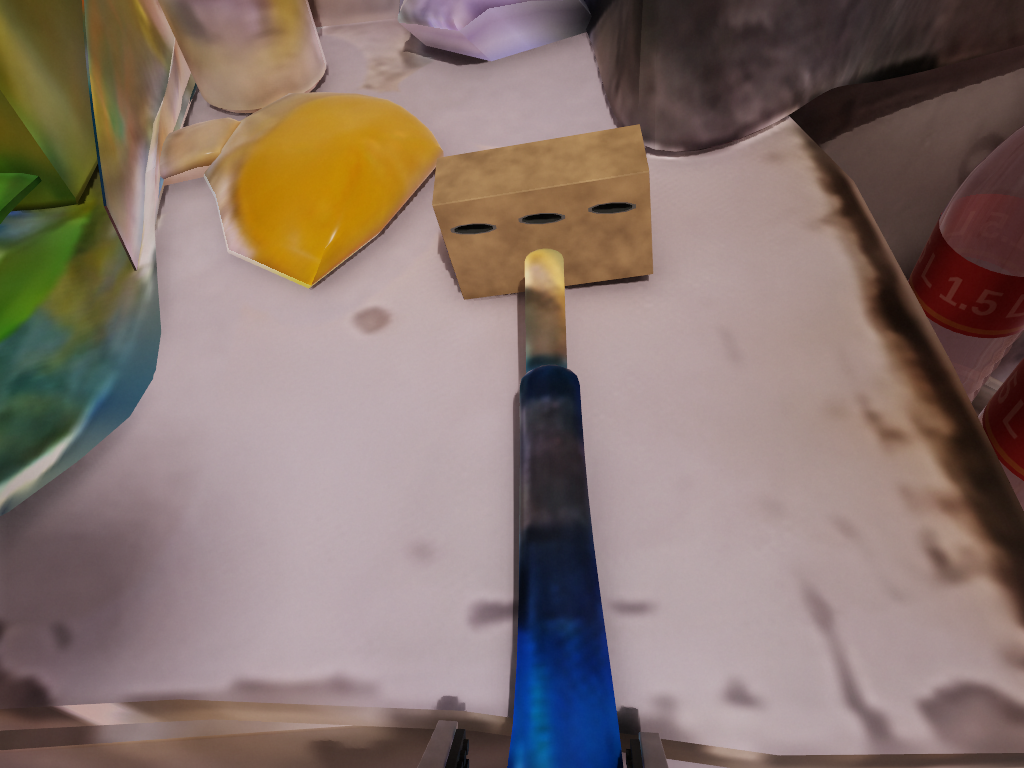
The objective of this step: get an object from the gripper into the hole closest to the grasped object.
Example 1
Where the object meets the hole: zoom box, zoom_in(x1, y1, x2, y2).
zoom_in(460, 200, 630, 370)
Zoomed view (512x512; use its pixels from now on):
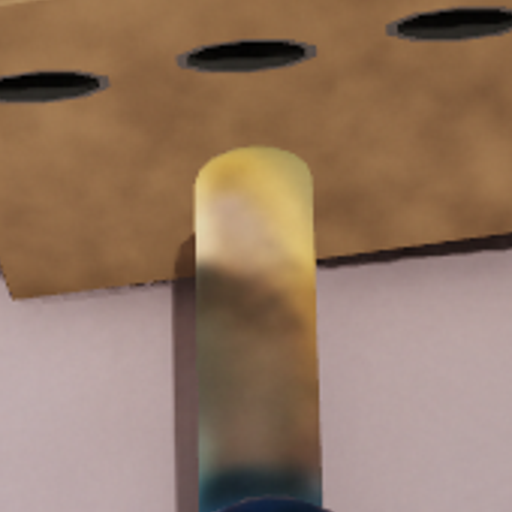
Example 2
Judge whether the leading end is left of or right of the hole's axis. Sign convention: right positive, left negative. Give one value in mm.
0
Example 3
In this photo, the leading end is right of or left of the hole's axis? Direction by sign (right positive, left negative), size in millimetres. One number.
0
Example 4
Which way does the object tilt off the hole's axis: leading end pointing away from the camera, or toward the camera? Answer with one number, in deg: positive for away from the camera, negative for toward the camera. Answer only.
-9
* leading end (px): [252, 147]
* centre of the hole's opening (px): [246, 56]
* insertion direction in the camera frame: [0.00, -0.78, 0.62]
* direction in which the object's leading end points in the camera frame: [0.00, -0.87, 0.49]
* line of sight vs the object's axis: 50 degrees
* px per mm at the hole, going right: 8.6
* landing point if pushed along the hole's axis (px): [248, 62]
